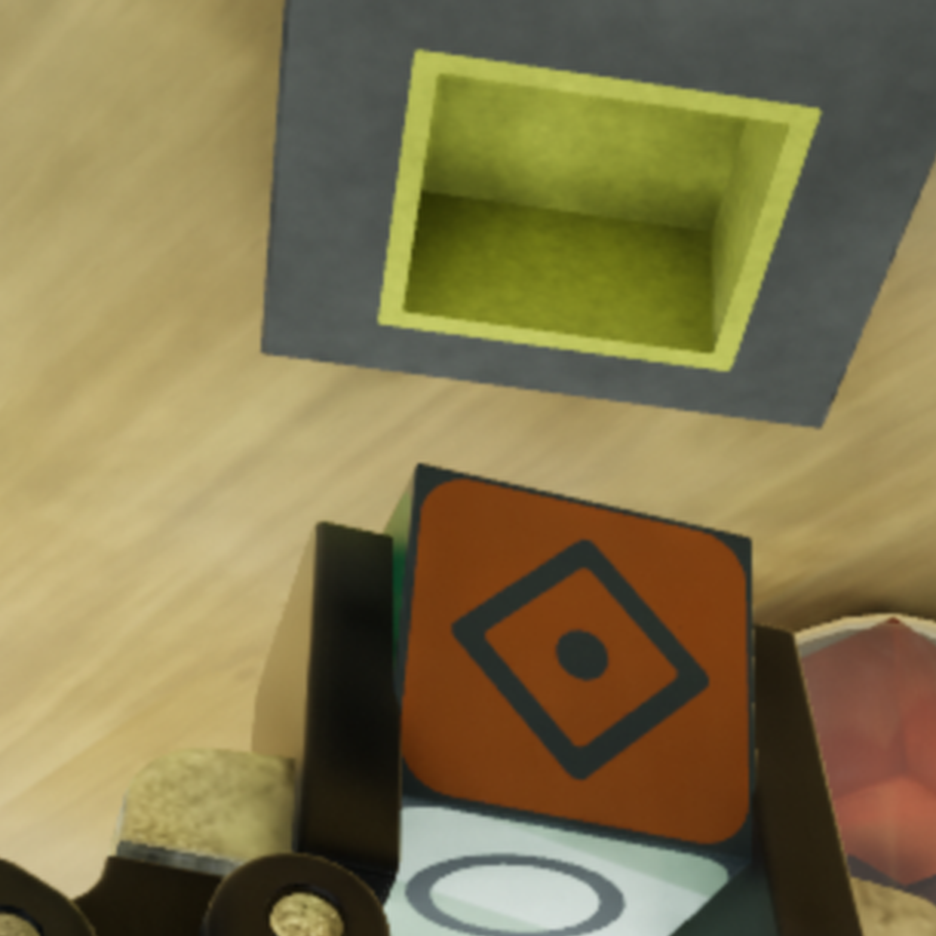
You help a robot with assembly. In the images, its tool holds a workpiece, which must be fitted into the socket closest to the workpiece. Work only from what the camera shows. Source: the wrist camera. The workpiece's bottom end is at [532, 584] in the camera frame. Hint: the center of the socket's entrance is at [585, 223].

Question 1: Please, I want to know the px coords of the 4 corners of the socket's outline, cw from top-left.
[437, 72], [790, 124], [713, 354], [402, 311]

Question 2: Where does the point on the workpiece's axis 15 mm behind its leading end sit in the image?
[524, 738]

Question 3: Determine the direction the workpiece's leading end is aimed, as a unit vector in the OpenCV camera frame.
[0.05, -0.82, 0.57]

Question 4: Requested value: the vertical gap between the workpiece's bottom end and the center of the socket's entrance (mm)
36

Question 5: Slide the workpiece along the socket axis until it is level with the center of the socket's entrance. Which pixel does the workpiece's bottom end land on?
[550, 282]

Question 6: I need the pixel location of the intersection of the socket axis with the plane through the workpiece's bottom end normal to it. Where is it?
[571, 529]

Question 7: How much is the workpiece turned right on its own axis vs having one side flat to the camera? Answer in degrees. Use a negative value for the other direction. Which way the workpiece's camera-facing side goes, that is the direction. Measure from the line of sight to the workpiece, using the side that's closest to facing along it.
17

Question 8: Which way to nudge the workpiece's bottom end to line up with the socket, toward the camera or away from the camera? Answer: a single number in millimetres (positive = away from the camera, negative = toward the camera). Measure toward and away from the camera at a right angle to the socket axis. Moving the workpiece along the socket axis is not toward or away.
-8

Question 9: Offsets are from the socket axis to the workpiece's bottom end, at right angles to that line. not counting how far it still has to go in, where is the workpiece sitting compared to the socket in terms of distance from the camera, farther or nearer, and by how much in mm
farther, 8 mm

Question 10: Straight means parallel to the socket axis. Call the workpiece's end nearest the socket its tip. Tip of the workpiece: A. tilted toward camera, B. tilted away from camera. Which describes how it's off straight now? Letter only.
A

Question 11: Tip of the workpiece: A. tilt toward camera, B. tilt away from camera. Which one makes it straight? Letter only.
B

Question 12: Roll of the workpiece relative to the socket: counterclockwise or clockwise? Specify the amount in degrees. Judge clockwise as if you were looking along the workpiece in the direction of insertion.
10 deg clockwise

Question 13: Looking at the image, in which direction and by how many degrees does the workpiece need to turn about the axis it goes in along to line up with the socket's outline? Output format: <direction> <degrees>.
counterclockwise 10
